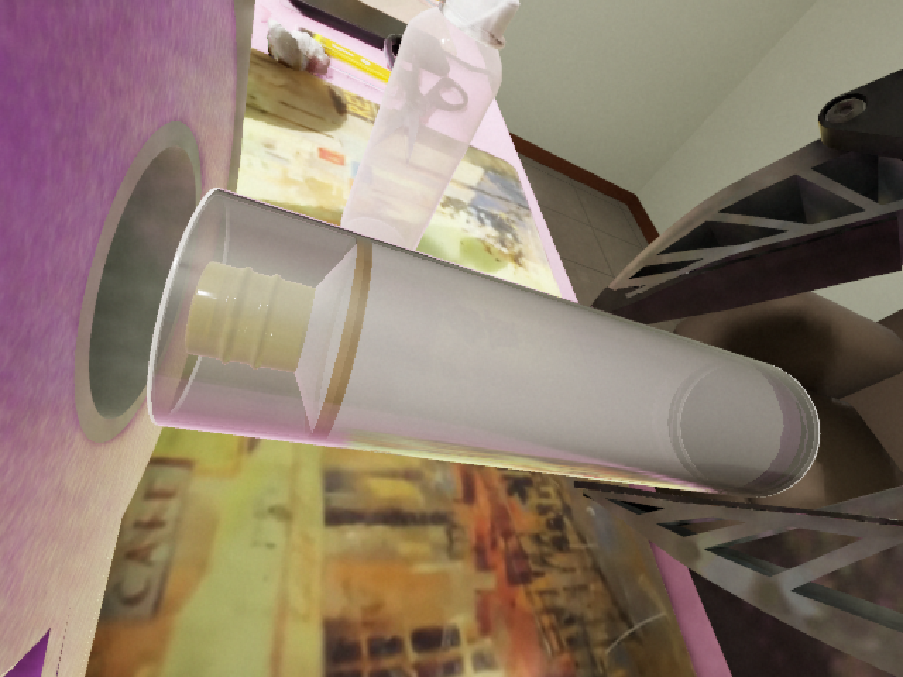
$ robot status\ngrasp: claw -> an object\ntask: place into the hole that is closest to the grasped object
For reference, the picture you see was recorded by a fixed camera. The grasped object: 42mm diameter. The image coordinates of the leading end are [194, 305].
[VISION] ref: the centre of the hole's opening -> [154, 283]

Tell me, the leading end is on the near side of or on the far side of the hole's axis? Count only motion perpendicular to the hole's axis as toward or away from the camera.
far side
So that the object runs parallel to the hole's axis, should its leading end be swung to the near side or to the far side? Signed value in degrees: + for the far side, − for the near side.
-1.4
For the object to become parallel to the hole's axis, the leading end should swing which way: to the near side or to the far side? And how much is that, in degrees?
1.4 deg to the near side
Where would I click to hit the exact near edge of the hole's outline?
[103, 269]
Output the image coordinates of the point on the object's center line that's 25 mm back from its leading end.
[335, 337]
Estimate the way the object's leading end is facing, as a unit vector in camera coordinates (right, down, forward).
[-0.90, -0.22, -0.37]
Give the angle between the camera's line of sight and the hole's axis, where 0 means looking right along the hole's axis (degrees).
77.0
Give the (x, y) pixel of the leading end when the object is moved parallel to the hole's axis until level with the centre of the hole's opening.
[160, 298]
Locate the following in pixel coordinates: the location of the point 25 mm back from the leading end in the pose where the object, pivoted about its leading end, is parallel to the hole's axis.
[335, 337]
